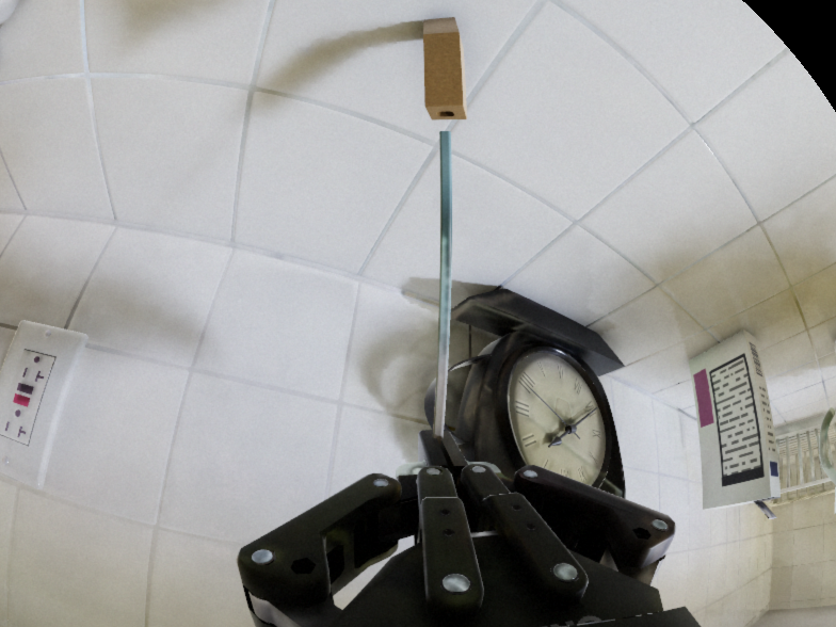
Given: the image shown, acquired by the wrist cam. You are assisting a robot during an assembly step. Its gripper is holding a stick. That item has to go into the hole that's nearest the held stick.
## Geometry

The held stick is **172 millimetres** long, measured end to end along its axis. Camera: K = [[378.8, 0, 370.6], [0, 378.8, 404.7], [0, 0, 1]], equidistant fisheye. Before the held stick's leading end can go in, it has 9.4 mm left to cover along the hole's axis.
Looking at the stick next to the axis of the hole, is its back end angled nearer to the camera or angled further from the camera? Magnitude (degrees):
Further, 1°
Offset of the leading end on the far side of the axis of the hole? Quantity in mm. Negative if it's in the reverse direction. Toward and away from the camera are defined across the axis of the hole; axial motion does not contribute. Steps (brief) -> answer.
Leading end at x=445, y=132, hole at x=445, y=114
Gap along the axis ≈ 9.4 mm
Pushed straight in, it lands at x=444, y=112
Its miss has a component of 2.0 px nearer to the camera
Scale that way ≈ 1.02 px/mm
Offset = 2.0 / 1.02 = 2.0 mm
Answer: -2.0
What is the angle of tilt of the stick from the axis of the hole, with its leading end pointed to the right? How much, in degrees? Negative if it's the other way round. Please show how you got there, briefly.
Leading end at x=445, y=132
50 mm back along its center line: x=446, y=254
If it were straight, that would be at x=444, y=253
The difference has a component of 1.7 px to the right
At about 2.65 px/mm, that's 1.7 / 2.65 = 0.6 mm
Its back end leans asin(0.6 / 50) = 1° that way, so its leading end points to the left
Answer: -1
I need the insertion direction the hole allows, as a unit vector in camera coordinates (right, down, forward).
[0.02, -0.95, -0.32]
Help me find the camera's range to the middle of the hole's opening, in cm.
16.5 cm
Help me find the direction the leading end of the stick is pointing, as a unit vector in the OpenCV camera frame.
[0.00, -0.94, -0.33]
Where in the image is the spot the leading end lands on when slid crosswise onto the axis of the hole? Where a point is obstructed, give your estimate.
x=445, y=134
